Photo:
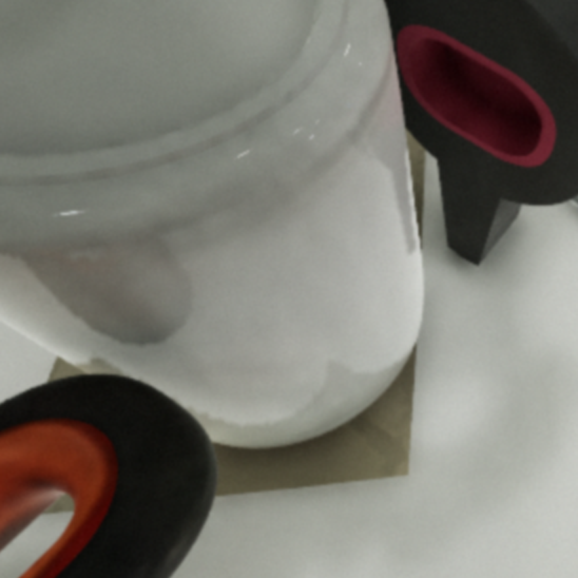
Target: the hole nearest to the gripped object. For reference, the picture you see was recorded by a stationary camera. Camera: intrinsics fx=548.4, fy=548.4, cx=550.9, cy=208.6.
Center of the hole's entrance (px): (473,100)
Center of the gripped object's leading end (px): (174,400)
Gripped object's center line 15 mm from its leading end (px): (90,485)
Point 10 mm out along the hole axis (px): (449,124)
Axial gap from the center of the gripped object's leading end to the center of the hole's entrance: 87.2 mm
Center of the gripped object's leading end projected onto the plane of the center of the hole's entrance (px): (473,106)
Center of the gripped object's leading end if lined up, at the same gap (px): (168,396)

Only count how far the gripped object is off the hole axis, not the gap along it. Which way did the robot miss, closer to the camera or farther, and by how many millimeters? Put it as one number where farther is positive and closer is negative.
+1.5 mm

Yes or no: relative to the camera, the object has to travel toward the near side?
Yes
